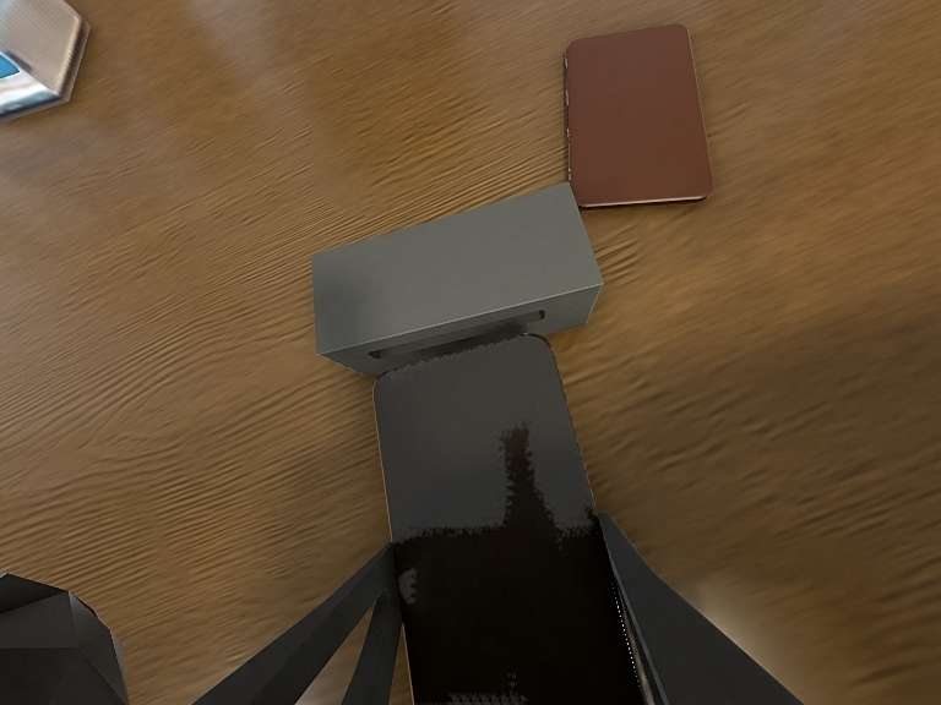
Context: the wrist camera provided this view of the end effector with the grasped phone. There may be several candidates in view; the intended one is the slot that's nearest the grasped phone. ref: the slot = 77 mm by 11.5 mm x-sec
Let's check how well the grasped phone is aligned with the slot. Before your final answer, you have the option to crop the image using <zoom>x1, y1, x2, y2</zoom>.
<zoom>200, 145, 760, 705</zoom>
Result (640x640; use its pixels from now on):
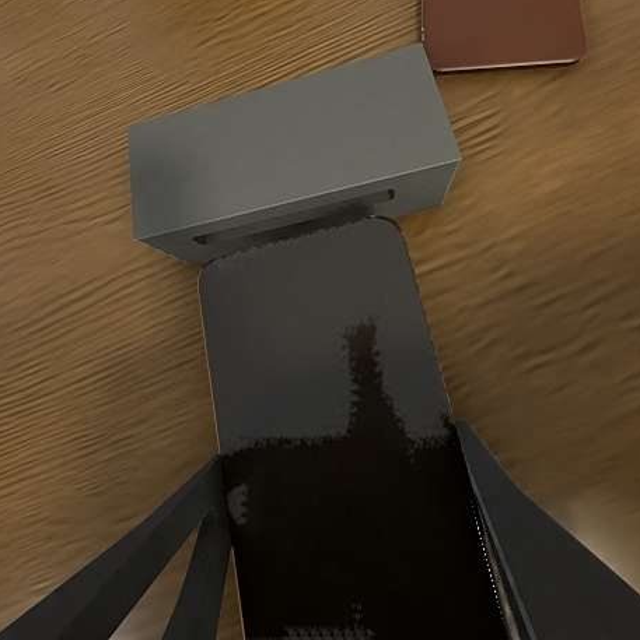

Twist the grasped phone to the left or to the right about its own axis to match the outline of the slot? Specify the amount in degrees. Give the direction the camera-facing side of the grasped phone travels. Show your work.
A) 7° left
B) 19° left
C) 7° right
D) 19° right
Across its leading end, its midline runs from [208, 261] to [385, 213]
Matched to the slot, that would run from [202, 260] to [386, 216]
So it's rolled about 7° to the left
Answer: C

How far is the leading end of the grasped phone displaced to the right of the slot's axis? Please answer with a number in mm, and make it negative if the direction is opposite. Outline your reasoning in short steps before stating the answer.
Leading end at [292, 239], slot at [292, 218]
Gap along the axis ≈ 10.5 mm
Pushed straight in, it lands at [286, 211]
Its miss has a component of 4.2 px to the left
Scale that way ≈ 2.75 px/mm
Offset = 4.2 / 2.75 = 1.5 mm
Answer: -1.5

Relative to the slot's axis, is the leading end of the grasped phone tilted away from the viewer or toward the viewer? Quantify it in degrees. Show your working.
If it were straight, the grasped phone would be seen about 72° from end-on
It's seen about 76° from end-on
Its tail end leans 76 - 72 = 4° away from the viewer, so its leading end points toward the viewer
Answer: Toward, 4°

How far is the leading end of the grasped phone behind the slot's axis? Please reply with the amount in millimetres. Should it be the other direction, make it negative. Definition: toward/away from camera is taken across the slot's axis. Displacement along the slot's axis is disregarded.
-8.3

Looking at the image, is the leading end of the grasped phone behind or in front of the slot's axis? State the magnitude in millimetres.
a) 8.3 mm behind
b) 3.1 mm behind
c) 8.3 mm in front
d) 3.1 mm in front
c
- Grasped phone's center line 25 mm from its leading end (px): [306, 311]
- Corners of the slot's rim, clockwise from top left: [189, 238], [395, 187], [394, 199], [202, 245]
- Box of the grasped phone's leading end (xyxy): [206, 212, 385, 262]
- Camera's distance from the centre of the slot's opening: 14.7 cm
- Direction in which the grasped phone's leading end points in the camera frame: [-0.20, -0.95, 0.24]
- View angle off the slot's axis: 69°
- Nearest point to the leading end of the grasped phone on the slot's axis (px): [297, 245]
